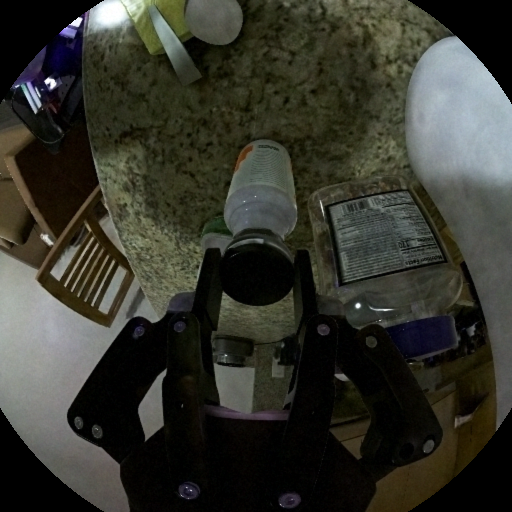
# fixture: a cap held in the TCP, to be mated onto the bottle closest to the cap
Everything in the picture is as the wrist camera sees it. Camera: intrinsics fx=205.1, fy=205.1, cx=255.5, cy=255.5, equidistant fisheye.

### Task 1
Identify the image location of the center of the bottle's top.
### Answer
(258, 245)
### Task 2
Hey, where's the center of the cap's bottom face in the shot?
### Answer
(257, 264)
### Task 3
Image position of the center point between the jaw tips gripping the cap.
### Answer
(256, 261)
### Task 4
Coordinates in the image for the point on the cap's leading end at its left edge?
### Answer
(222, 261)
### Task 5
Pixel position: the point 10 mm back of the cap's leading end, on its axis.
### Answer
(256, 275)
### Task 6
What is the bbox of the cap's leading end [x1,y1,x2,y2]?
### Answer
[222, 233, 292, 290]
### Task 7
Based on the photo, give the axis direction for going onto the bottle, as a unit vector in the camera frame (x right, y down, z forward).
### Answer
[0.07, -0.82, 0.57]
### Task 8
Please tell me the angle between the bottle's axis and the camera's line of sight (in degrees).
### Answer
52
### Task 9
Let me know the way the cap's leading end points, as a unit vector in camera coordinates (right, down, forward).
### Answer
[0.06, -0.56, 0.82]
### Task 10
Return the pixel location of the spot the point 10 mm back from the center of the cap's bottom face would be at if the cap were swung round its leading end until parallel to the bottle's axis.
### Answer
(256, 280)
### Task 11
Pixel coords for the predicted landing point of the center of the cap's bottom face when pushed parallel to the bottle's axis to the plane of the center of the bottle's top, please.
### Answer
(258, 244)
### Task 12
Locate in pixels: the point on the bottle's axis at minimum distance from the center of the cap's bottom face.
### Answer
(256, 264)
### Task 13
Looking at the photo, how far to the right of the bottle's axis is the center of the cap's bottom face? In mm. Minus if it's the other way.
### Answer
+0.3
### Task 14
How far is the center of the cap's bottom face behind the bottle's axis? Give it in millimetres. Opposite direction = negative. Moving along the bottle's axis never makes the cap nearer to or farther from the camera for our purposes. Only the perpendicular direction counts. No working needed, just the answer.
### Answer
-0.4
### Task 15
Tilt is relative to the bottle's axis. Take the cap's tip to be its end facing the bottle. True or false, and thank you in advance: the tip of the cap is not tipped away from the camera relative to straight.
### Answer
False
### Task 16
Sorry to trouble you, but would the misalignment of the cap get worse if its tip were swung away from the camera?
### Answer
Yes
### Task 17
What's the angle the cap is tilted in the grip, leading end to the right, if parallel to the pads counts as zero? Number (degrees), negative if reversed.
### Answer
+1
